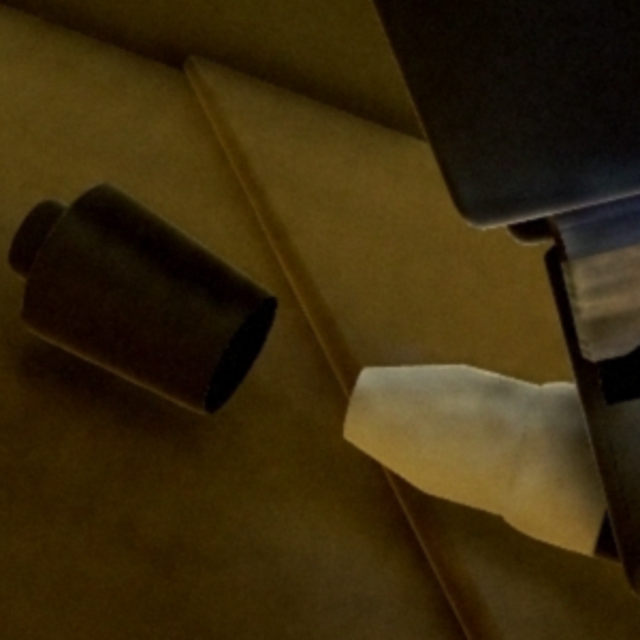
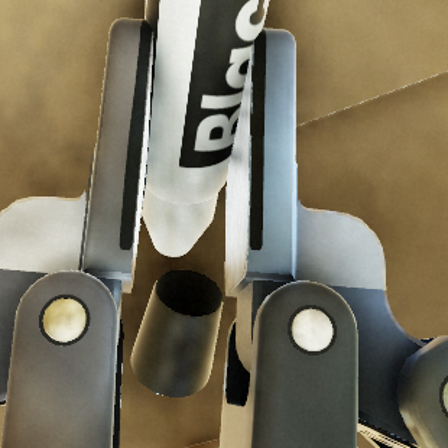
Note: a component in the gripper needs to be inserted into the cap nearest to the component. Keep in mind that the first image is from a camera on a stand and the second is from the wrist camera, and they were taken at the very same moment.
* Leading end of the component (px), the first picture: (355, 403)
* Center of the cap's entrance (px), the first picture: (238, 354)
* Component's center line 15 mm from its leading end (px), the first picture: (489, 441)
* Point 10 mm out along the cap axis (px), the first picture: (317, 400)
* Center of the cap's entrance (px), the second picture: (188, 292)
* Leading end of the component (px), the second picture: (172, 241)
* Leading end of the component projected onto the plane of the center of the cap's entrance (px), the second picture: (162, 288)
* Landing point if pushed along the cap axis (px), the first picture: (256, 346)

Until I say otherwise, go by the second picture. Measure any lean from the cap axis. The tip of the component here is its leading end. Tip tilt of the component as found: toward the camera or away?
As found, the tip is tilted 13° away from the camera.

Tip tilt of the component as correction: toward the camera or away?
As correction, the tip should be tilted 13° toward the camera.

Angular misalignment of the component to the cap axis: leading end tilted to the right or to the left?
Right
